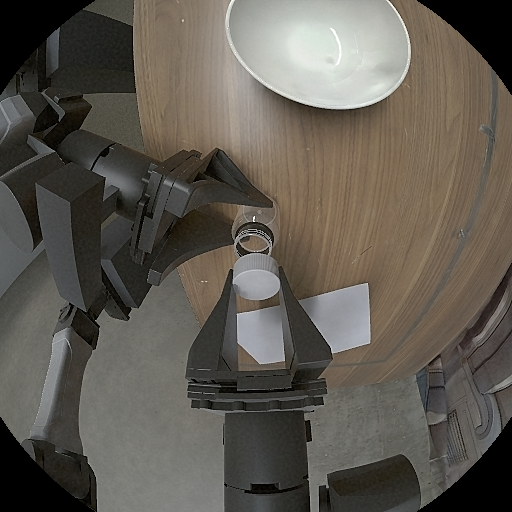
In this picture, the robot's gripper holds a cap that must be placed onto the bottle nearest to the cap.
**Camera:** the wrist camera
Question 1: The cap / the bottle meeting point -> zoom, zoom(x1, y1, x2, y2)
zoom(210, 210, 310, 310)
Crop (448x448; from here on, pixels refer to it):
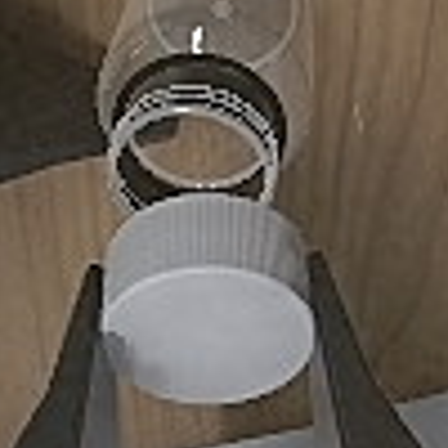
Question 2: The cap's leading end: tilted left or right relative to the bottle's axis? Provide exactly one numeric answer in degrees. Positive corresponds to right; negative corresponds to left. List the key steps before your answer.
Leading end at (202, 264)
10 mm back along its center line: (203, 305)
If it were straight, that would be at (196, 301)
The difference has a component of 6.7 px right
At about 5.77 px/mm, that's 6.7 / 5.77 = 1.2 mm
Its back end leans asin(1.2 / 10) = 7° that way, so its leading end points left
Final answer: -7
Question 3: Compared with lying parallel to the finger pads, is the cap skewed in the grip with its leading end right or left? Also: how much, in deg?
1° right
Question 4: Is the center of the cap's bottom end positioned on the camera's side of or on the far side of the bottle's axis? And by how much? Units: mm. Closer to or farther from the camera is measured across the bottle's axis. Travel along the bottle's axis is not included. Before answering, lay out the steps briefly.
Leading end at (202, 264), bottle at (189, 179)
Gap along the axis ≈ 17.3 mm
Pushed straight on, it lands at (211, 206)
Its miss has a component of 23.3 px away from the camera
Scale that way ≈ 4.13 px/mm
Offset = 23.3 / 4.13 = 5.6 mm
Final answer: 5.6 mm to the far side
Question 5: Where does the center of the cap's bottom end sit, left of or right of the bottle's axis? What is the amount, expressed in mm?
5.1 mm right
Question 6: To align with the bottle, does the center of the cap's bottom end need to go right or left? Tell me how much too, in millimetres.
5.1 mm left
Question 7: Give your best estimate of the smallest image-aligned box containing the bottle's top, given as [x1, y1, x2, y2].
[104, 105, 275, 245]
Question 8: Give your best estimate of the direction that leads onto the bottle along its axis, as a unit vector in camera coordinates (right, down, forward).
[0.10, -0.60, 0.79]
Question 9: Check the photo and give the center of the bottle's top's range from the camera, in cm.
17.9 cm
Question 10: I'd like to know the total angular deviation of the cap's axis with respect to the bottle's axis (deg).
8
